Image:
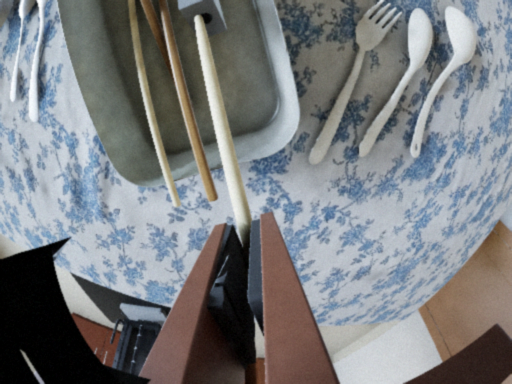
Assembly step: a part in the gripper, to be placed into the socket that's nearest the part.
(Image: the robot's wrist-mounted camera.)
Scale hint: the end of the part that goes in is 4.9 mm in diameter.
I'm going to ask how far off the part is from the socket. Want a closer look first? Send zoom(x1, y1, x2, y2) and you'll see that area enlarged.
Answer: zoom(140, 0, 240, 100)
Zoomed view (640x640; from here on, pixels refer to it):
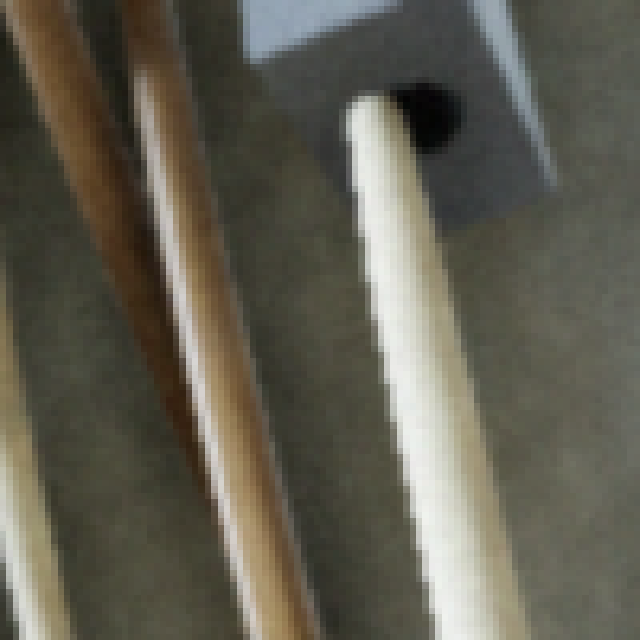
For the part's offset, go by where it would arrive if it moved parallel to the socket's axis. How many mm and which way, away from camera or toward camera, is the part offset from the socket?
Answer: 3 mm toward the camera.
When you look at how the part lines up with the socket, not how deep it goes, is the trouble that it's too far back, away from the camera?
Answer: No
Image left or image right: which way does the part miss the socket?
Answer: Image left
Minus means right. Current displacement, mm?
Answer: 3 mm
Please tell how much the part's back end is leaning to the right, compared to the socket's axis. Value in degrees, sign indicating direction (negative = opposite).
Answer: 0.3
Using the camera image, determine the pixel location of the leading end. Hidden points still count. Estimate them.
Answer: (373, 108)
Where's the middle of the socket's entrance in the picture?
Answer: (414, 120)
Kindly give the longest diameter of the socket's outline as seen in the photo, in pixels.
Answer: 105 px
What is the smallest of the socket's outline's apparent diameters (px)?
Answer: 70 px
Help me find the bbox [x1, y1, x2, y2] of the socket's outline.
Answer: [362, 83, 465, 156]
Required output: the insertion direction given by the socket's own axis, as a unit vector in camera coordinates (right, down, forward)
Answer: [-0.24, -0.97, 0.04]
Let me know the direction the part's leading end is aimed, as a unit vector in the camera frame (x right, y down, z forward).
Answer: [-0.24, -0.97, 0.04]
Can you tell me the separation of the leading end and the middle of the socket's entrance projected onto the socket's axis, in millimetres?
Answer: 1 mm
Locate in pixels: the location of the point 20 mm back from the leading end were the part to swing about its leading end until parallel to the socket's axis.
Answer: (407, 285)
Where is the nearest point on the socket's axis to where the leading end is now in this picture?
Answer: (416, 128)
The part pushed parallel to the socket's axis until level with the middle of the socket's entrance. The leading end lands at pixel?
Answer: (371, 100)
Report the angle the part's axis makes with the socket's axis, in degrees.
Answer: 0.3 deg
